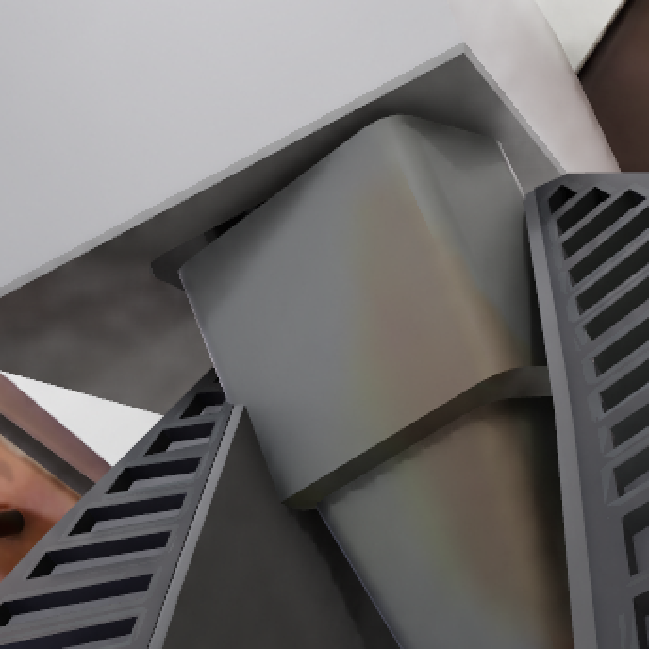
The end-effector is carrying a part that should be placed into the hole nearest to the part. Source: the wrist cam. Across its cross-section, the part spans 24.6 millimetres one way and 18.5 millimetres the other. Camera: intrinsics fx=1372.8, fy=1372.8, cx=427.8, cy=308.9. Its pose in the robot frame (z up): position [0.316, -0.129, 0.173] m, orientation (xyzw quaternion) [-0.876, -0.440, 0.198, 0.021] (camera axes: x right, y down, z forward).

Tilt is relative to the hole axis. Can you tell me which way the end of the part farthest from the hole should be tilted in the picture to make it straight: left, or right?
Left
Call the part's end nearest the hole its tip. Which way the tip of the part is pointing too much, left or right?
It points too much to the left.
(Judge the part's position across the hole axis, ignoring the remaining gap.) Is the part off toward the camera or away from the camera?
toward the camera
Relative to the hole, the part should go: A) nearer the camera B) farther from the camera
B
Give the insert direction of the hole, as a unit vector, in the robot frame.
[-0.97, 0.22, 0.00]
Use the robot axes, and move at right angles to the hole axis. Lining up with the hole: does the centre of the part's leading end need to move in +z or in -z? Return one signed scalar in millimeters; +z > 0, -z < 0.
-4.0
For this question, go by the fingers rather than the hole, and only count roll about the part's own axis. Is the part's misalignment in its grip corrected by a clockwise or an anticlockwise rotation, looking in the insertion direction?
Clockwise
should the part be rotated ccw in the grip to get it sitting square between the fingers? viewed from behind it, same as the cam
no
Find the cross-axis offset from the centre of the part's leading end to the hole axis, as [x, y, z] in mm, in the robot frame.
[-0.7, -3.0, -4.0]
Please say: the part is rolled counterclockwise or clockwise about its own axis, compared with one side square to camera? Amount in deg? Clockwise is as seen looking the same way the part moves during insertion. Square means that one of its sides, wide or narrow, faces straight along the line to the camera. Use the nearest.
counterclockwise, 30.1 degrees
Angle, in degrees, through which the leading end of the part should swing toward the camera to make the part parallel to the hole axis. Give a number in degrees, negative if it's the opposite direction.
-2.4
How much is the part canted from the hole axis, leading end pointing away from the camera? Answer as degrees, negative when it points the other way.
-2.4
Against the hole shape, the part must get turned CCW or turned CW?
CW
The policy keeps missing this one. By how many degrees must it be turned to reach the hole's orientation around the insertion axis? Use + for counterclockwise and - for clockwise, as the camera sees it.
-15.9°
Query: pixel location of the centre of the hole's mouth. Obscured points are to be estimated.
(324, 230)
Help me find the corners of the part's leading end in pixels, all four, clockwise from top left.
(164, 277), (388, 109), (510, 142), (303, 287)
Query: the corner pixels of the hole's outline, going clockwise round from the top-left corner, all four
(134, 268), (419, 120), (494, 195), (247, 319)
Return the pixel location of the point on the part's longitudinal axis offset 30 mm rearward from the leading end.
(490, 546)
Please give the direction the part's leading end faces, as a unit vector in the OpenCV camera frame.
[-0.40, -0.87, 0.28]
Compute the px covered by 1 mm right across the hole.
11.7
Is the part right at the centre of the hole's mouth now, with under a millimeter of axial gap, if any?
yes
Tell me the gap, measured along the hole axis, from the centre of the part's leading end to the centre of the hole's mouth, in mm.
0.8 mm
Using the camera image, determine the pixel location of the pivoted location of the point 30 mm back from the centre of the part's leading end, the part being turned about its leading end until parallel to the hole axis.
(471, 551)
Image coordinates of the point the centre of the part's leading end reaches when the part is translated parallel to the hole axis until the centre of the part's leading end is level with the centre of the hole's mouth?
(337, 200)
